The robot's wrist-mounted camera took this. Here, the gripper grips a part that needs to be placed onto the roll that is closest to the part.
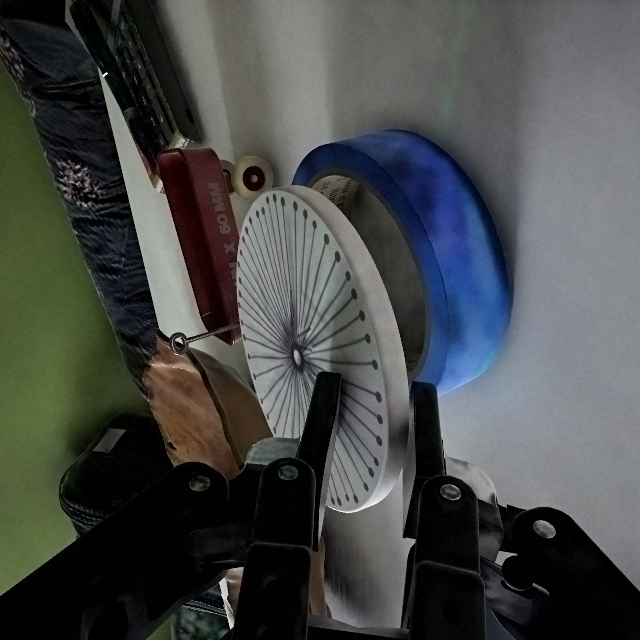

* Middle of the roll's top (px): (354, 282)
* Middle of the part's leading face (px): (317, 347)
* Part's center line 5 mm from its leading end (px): (303, 350)
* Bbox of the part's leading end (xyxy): [254, 184, 413, 504]
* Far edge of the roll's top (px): (303, 306)
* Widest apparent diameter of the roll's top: 278 px
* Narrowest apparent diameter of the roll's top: 140 px
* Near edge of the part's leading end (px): (400, 323)
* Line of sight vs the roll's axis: 60.9°
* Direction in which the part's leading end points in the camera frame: [0.88, -0.21, 0.43]
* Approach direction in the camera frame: [0.85, -0.33, 0.42]
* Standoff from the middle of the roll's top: 25.0 mm

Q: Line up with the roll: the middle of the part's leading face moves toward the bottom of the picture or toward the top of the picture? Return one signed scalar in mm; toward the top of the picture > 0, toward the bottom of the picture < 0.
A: 15.8

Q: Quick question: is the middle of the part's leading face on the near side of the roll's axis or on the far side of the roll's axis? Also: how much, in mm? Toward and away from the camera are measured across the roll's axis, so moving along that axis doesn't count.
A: Near side, 6.5 mm

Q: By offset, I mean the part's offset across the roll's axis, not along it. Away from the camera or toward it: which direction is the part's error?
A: Toward the camera.

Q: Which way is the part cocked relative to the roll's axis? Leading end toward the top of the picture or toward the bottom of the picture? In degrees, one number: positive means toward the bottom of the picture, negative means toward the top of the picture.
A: 7.0
